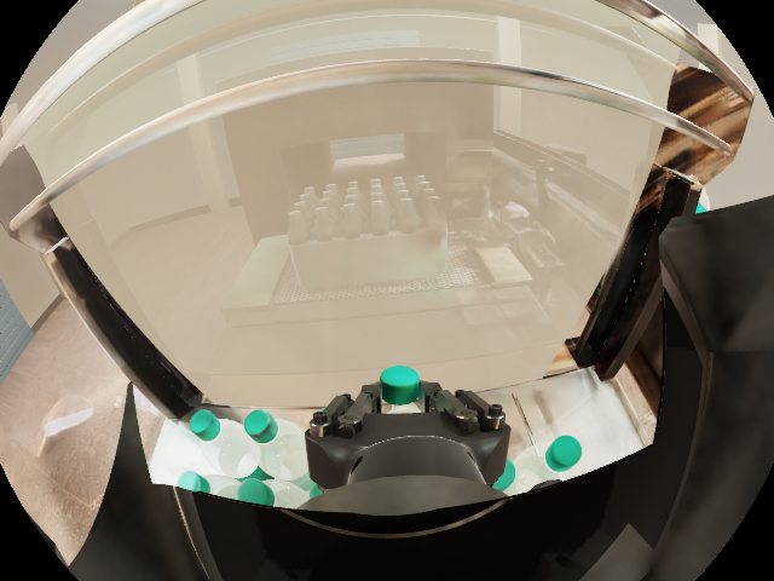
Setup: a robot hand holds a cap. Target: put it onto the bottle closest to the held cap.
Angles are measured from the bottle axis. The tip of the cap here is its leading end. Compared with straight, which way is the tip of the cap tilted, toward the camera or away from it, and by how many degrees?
Toward the camera, 19°
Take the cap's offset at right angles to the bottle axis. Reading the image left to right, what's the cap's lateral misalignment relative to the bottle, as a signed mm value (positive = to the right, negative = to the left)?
-3 mm
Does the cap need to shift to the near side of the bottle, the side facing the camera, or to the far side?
far
